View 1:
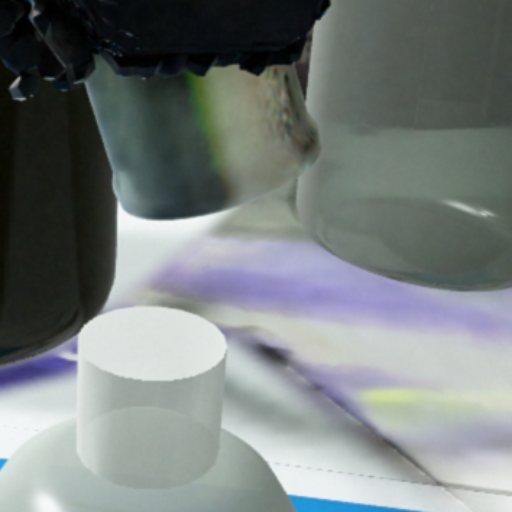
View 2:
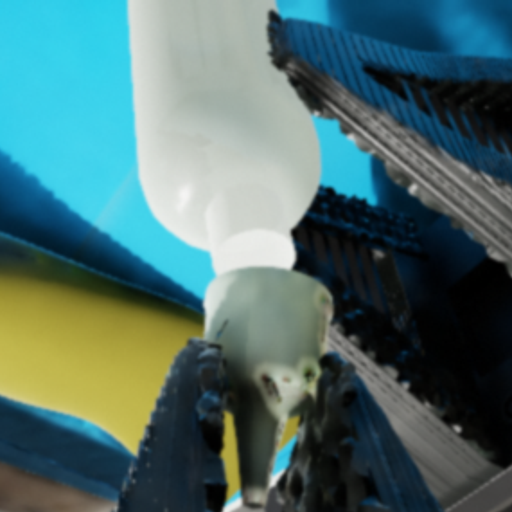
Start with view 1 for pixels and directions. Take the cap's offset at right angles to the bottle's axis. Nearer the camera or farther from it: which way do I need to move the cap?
Nearer the camera.
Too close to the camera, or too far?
Too far.
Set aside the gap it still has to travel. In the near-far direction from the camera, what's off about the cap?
It's too far from the camera.
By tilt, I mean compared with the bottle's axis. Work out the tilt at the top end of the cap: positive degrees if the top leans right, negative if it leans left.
-19°
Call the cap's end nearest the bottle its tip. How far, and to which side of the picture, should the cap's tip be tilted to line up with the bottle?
19° to the left
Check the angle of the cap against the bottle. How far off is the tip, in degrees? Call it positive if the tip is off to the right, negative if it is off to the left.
+19°
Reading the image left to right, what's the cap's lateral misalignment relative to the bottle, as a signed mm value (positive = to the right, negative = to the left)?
+4.1 mm
